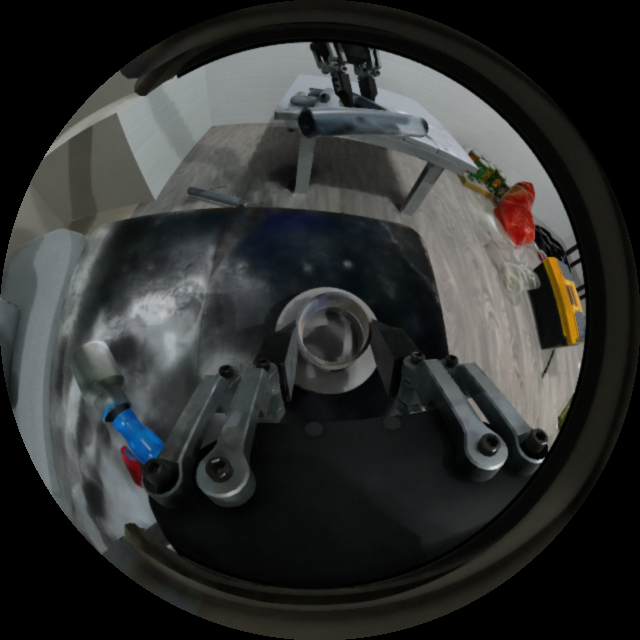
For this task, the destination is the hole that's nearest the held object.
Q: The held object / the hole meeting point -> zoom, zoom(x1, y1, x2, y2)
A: zoom(280, 260, 420, 400)
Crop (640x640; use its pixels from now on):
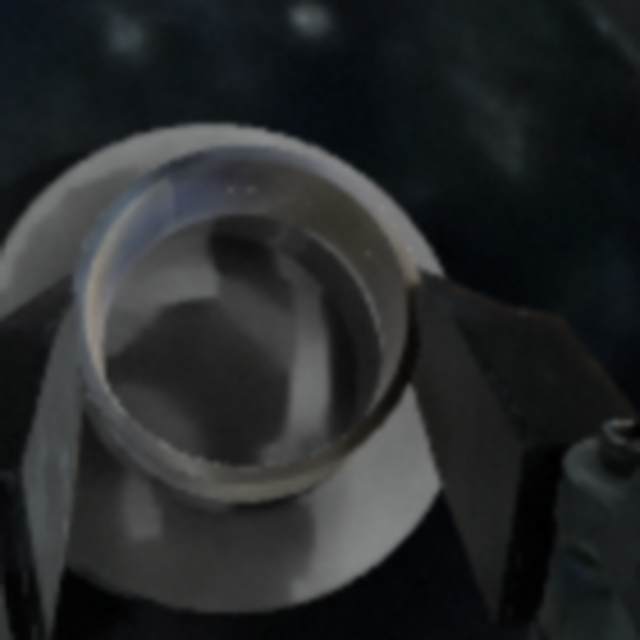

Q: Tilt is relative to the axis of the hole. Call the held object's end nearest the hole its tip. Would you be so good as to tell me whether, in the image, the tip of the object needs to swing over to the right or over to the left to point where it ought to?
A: It needs to swing 10° over to the left.

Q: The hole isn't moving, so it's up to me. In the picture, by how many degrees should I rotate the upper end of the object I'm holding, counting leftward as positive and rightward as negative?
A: -10°

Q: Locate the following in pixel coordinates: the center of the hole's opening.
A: (232, 354)

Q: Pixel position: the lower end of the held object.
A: (242, 346)

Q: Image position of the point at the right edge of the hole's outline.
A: (382, 358)

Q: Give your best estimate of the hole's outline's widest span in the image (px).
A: 313 px

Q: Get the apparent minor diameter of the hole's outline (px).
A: 297 px

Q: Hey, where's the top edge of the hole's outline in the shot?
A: (230, 207)

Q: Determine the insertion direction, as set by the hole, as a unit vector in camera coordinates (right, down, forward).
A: [-0.15, 0.31, 0.94]

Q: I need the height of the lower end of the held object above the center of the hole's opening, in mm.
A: 6 mm

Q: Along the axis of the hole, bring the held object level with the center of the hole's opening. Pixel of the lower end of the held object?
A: (234, 355)
